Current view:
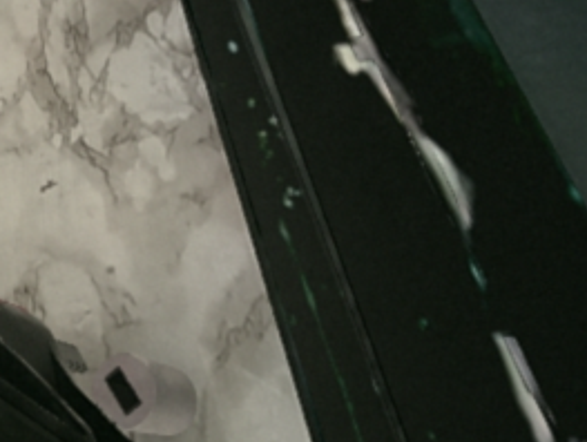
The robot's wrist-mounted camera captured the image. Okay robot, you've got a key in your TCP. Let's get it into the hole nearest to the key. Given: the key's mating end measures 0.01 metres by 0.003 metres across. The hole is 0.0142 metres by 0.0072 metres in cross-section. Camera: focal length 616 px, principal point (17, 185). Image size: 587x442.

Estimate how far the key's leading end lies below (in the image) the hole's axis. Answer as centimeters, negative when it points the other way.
-0.7
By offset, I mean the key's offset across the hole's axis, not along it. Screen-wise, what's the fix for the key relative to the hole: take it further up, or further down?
Take it further down on the screen.
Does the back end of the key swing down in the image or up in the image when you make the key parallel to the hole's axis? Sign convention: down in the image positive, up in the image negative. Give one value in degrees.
0
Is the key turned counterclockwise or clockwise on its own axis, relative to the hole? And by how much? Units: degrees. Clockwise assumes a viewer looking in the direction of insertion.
Clockwise, 1°
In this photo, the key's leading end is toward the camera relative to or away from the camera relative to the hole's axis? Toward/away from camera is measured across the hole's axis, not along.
Toward
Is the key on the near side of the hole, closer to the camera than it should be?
Yes
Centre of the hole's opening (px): (122, 390)
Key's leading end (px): (83, 360)
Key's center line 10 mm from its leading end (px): (67, 356)
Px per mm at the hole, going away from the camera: 2.4
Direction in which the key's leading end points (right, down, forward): [0.59, 0.35, 0.73]
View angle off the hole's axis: 29°
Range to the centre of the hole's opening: 24.7 cm
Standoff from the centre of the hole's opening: 3.3 cm
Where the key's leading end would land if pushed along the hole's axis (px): (130, 372)
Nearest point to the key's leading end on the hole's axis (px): (74, 380)
